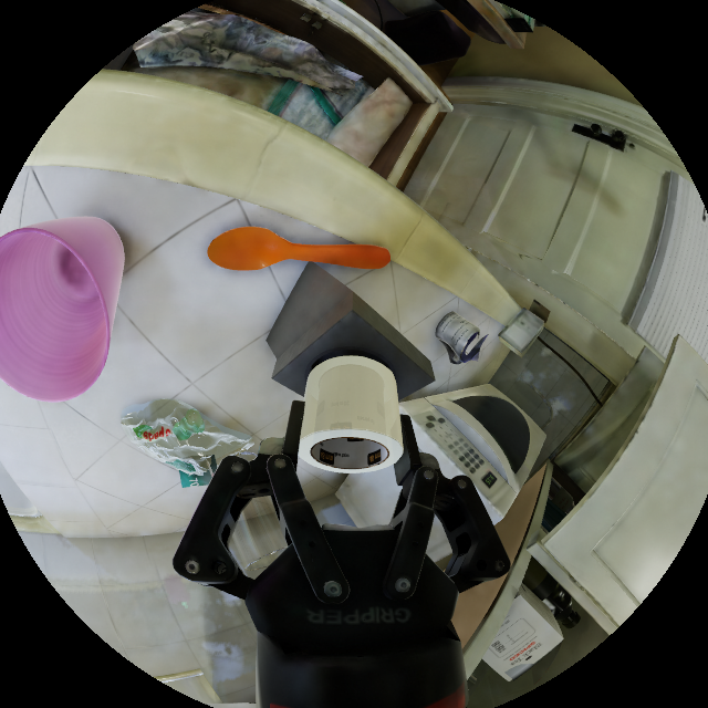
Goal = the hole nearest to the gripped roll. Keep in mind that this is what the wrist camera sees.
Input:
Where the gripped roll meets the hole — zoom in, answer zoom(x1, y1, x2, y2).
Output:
zoom(270, 310, 500, 540)
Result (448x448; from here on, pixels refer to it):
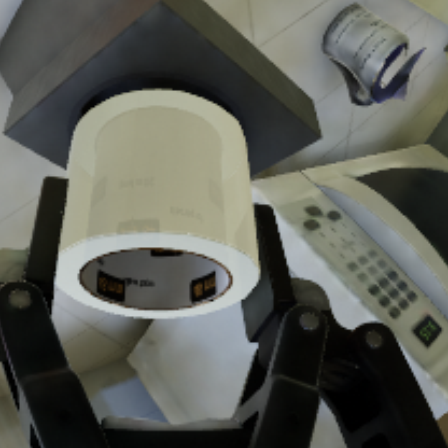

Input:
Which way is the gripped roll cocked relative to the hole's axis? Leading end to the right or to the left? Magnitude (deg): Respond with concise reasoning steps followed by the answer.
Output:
Leading end at [158, 150]
30 mm back along its center line: [156, 228]
If it were straight, that would be at [156, 229]
The difference has a component of 0.0 px to the right
At about 3.37 px/mm, that's 0.0 / 3.37 = 0.0 mm
Its tail end leans asin(0.0 / 30) = 0° that way
So: 0 degrees

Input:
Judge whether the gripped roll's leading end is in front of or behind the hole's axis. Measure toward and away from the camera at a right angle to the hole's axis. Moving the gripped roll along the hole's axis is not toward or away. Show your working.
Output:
Leading end at [158, 150], hole at [156, 137]
Gap along the axis ≈ 13.4 mm
Pushed straight in, it lands at [159, 121]
Its miss has a component of 16.3 px toward the viewer
Scale that way ≈ 1.84 px/mm
Offset = 16.3 / 1.84 = 8.9 mm
So: in front
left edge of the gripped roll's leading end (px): [71, 147]
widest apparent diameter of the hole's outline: 163 px
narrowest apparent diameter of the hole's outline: 106 px
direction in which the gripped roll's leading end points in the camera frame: [0.01, -0.69, 0.72]
